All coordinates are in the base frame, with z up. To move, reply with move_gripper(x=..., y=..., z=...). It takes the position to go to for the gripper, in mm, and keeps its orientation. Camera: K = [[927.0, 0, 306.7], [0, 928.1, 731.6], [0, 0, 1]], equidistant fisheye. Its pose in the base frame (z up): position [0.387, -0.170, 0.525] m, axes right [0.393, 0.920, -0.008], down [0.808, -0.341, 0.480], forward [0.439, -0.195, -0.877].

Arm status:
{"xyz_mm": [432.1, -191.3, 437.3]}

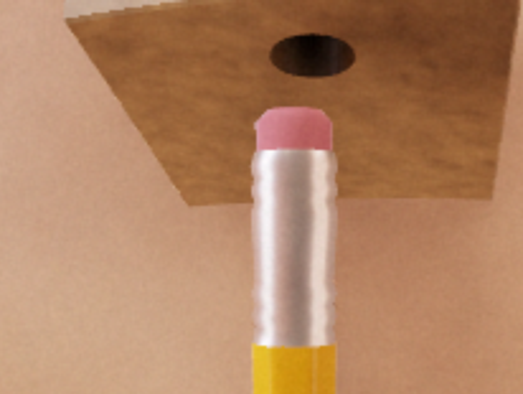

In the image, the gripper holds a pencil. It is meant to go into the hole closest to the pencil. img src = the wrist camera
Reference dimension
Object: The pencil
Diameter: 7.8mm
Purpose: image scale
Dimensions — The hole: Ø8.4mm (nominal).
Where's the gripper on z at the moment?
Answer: 437.3 mm
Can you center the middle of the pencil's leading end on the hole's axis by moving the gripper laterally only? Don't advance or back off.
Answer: move_gripper(x=434.4, y=-190.7, z=432.2)
